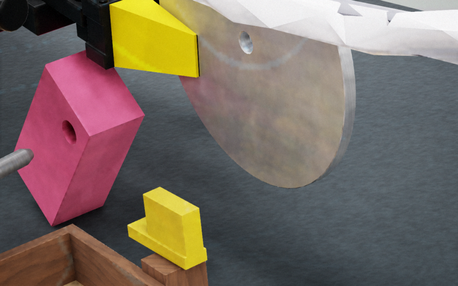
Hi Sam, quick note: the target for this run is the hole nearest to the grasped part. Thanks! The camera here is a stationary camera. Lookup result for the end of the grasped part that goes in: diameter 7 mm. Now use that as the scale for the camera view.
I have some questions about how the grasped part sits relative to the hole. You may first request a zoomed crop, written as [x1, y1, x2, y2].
[0, 70, 110, 180]
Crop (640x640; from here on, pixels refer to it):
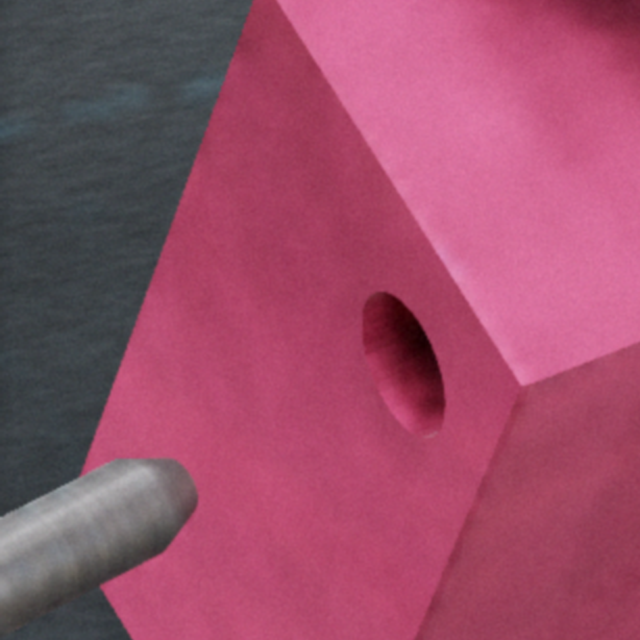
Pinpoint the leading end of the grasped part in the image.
[179, 485]
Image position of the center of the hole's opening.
[403, 364]
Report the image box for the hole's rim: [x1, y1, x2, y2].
[362, 291, 445, 437]
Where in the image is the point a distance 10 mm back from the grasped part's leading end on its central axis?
[69, 542]
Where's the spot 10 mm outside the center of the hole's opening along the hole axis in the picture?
[276, 413]
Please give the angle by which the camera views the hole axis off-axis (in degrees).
65
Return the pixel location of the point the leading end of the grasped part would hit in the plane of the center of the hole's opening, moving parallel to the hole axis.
[405, 397]
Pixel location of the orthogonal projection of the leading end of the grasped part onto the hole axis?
[176, 452]
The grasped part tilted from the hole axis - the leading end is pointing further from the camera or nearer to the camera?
Further
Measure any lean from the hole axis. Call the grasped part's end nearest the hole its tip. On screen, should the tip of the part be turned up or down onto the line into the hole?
down
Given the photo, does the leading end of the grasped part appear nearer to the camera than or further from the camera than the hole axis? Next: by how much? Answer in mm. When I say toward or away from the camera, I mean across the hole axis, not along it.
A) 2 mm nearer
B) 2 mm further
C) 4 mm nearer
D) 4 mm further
B
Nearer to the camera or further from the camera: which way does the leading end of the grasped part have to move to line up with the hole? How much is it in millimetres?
2 mm nearer
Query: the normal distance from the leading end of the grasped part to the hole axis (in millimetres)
3
